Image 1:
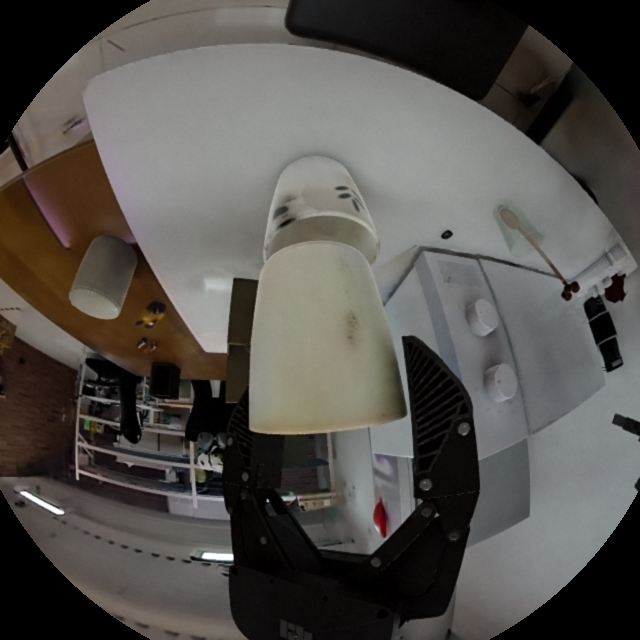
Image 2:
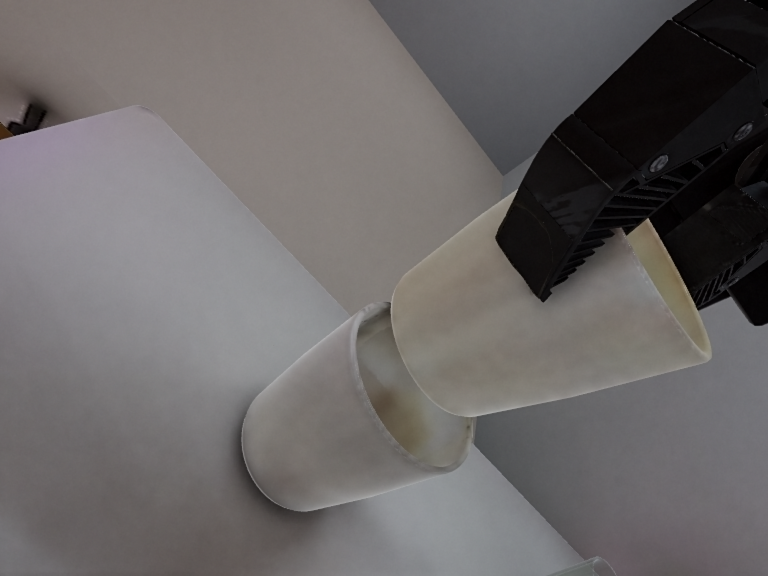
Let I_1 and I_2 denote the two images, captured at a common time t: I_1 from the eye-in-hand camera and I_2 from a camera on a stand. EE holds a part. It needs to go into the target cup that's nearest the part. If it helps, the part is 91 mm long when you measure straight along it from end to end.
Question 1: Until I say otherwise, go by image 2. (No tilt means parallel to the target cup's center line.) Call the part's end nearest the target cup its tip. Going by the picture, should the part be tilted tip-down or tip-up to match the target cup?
tip-down

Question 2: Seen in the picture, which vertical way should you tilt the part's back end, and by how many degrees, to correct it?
Up, 4°

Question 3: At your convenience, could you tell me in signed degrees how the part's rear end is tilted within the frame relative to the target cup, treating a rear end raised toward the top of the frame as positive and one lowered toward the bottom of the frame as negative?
-4°

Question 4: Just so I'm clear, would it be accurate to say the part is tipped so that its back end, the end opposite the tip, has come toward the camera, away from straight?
Yes

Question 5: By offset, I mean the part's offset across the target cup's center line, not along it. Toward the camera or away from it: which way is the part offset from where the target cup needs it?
Away

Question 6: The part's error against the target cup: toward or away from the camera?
Away

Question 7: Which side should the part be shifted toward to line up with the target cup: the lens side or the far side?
the lens side

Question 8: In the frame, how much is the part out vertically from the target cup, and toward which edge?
10 mm, toward the top edge
